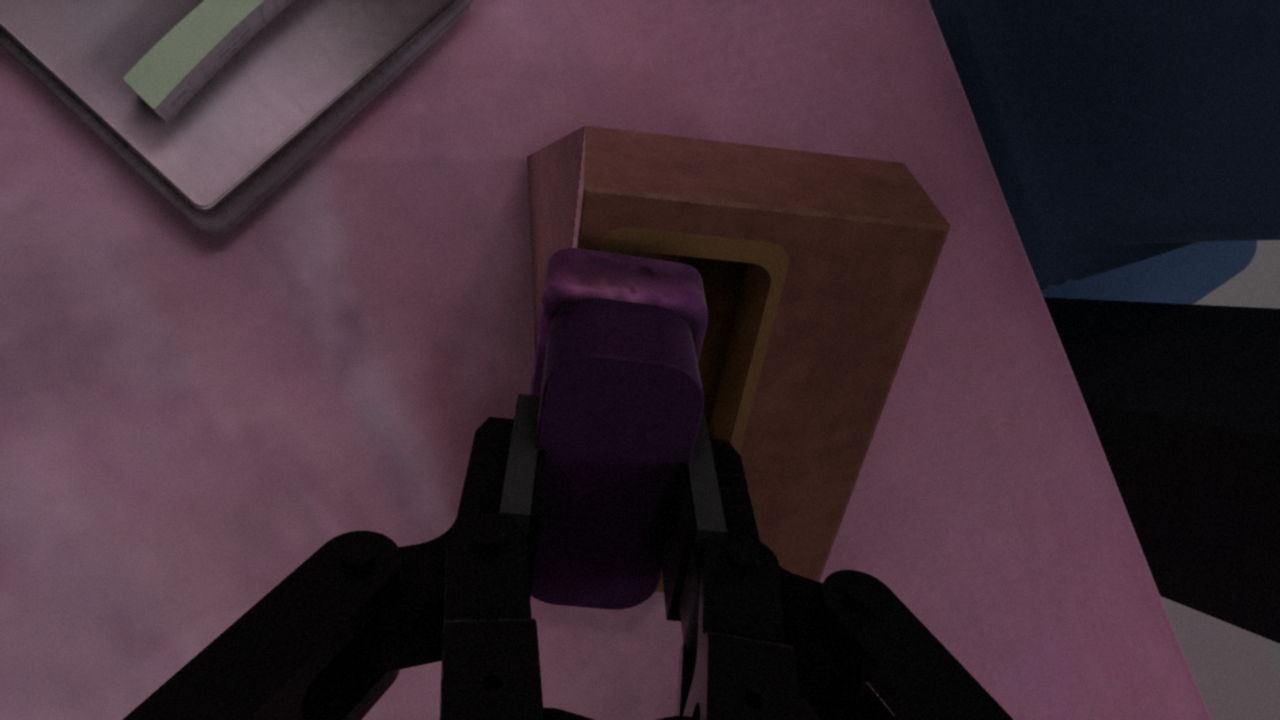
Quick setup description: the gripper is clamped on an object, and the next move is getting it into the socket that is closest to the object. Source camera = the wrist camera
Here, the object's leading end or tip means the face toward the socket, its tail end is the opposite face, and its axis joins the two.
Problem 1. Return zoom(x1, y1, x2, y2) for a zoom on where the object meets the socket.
zoom(330, 50, 840, 560)
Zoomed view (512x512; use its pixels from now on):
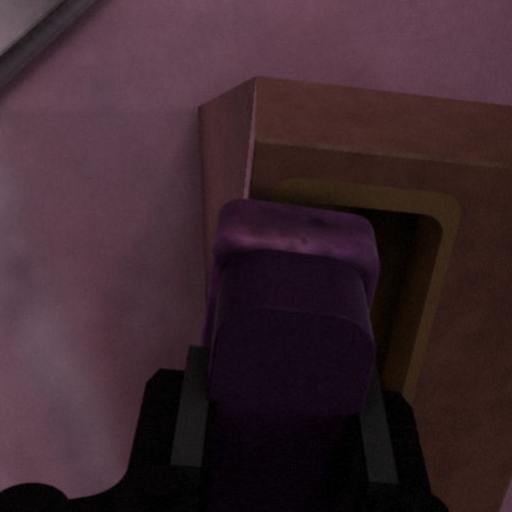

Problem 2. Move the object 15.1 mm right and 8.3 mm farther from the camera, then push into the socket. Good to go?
Not yet. Swing the object's tail end 3° farther from the camera, pivoting on its leading end. Turn it 2° counterclockwise, as seen from its tail end. Then make that move, and slide it straight in.

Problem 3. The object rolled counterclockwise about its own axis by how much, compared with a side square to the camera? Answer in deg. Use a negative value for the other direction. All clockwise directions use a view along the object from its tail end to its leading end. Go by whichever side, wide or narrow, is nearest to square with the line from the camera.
-10
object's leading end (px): (276, 330)
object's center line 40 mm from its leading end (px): (279, 447)
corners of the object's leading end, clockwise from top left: (222, 192), (375, 214), (321, 445), (190, 431)
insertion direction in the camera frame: [-0.04, -0.57, 0.82]
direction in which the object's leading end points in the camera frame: [-0.05, -0.52, 0.85]
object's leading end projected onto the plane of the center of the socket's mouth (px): (276, 307)
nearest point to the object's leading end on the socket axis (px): (345, 355)
